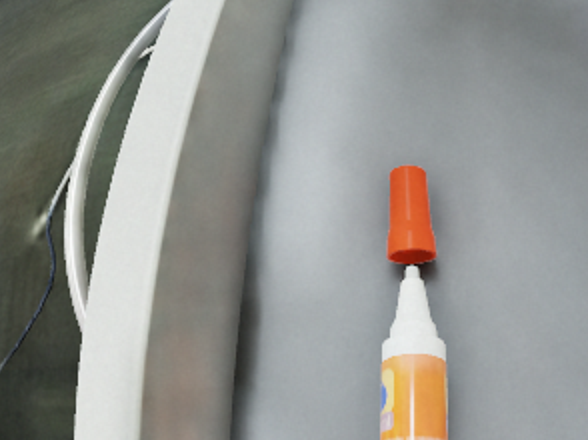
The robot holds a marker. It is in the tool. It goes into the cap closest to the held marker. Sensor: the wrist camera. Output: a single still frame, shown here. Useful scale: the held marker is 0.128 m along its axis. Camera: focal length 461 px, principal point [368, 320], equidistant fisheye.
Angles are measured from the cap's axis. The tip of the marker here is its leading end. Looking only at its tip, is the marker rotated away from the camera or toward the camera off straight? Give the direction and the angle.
Away from the camera, 16.3°
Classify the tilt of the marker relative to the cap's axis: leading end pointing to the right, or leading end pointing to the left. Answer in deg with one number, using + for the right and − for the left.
0.9
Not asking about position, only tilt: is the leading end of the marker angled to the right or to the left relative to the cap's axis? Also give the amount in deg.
right, 0.9 deg
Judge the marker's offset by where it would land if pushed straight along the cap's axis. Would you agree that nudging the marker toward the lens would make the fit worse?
Yes
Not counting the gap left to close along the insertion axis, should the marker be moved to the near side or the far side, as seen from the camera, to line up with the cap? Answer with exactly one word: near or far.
far
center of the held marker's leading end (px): [412, 267]
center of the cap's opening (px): [411, 256]
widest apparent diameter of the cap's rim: 44 px
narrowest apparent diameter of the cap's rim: 13 px
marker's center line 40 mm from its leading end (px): [414, 409]
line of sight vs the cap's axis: 72.5 deg
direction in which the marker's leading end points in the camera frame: [0.03, -0.90, 0.44]
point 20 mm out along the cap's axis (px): [414, 325]
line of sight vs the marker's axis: 57.6 deg
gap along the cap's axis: 4 mm
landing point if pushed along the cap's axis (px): [411, 252]
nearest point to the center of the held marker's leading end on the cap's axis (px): [412, 271]
